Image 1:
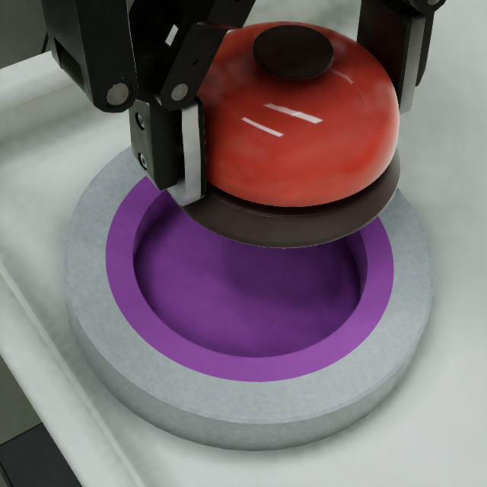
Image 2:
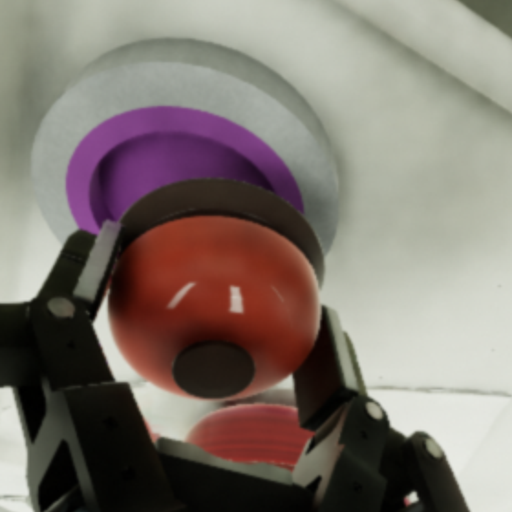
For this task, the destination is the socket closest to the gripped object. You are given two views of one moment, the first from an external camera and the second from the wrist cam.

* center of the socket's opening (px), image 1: [251, 256]
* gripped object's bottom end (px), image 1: [280, 164]
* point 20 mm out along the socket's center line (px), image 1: [257, 218]
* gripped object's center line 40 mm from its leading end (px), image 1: [290, 60]
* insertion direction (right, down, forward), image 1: [-0.10, 0.57, 0.81]
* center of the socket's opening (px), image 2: [185, 220]
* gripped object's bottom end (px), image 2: [217, 271]
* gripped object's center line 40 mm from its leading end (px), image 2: [210, 364]
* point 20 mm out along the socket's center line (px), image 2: [176, 256]
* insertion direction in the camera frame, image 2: [0.09, -0.77, 0.63]
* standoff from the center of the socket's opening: 28.1 mm
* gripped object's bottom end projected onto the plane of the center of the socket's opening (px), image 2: [226, 217]
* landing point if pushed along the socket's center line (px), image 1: [270, 219]
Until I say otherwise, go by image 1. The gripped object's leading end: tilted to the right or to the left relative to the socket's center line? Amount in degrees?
right, 4°
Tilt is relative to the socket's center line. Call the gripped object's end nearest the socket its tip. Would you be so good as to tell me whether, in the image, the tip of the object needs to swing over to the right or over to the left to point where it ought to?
It needs to swing 4° over to the left.
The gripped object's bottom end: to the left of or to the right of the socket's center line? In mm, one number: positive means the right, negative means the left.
3.8
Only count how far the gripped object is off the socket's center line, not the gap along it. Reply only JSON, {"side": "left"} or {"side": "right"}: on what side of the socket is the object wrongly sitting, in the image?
{"side": "right"}
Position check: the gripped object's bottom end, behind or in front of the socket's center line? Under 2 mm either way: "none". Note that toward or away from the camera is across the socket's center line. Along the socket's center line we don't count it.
behind
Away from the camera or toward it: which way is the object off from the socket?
away
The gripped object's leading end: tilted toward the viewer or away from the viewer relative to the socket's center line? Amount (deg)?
toward, 7°
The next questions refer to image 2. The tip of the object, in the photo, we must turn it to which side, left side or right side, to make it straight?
right
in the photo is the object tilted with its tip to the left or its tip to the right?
left
